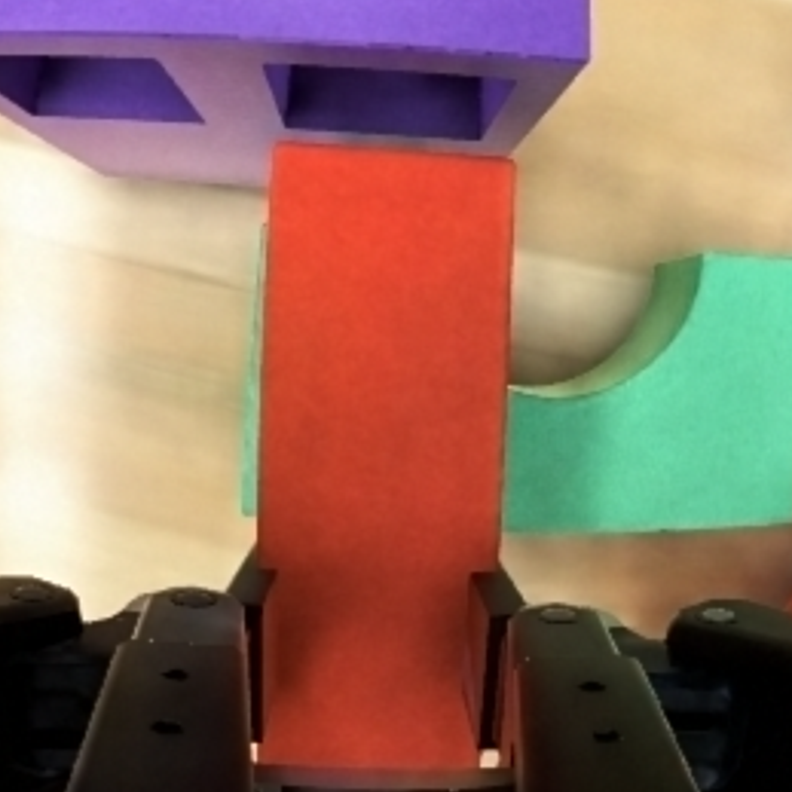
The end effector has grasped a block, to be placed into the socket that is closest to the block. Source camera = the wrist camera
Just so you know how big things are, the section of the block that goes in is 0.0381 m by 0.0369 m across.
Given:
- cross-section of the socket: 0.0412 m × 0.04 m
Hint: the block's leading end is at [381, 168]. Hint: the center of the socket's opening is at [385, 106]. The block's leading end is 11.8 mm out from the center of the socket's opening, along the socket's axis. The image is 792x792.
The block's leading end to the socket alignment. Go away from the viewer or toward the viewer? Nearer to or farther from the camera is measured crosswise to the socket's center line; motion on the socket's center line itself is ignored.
Away

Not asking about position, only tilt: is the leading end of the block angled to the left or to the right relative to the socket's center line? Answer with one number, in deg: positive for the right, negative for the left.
-1

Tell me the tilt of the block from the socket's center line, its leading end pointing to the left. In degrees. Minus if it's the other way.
+1

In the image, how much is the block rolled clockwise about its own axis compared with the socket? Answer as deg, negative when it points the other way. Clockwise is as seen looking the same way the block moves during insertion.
+6

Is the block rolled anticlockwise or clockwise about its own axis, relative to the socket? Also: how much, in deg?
Clockwise, 6°

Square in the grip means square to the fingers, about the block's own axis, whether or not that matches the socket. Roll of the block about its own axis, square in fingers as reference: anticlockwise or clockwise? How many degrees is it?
Clockwise, 6°

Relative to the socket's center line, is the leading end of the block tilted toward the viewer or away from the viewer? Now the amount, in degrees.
Toward, 1°

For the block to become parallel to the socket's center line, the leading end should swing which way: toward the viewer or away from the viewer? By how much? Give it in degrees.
Away, 1°
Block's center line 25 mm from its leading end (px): [373, 316]
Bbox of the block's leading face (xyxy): [270, 137, 518, 191]
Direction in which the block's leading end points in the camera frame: [0.05, -0.99, 0.14]
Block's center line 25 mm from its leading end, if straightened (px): [371, 316]
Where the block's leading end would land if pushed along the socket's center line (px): [385, 101]
